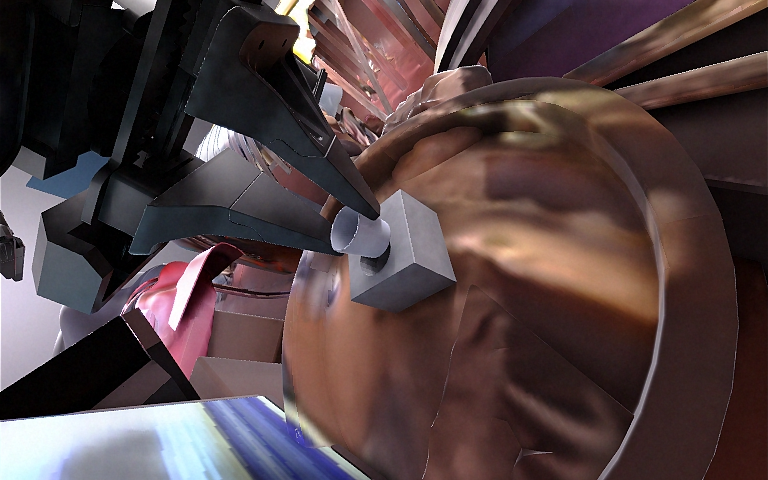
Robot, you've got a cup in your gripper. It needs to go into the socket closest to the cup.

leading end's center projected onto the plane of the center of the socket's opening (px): (385, 243)

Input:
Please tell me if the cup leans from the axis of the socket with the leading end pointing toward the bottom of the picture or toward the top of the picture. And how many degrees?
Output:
5.1° up

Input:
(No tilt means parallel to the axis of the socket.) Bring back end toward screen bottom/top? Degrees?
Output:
Toward screen top, 5.1°
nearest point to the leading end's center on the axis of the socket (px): (366, 250)
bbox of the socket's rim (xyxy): [360, 233, 390, 275]
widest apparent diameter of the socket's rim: 44 px
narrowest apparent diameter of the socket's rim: 27 px

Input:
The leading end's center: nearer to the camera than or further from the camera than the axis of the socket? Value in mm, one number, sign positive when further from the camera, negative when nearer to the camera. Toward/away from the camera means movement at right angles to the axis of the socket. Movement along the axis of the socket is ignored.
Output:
-4

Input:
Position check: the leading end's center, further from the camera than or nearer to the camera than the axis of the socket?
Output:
nearer
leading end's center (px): (378, 239)
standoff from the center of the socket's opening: 5 mm
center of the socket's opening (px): (374, 254)
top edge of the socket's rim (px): (383, 234)
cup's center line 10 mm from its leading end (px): (361, 233)
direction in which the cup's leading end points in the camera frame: [0.74, 0.26, 0.61]
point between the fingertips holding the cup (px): (364, 228)
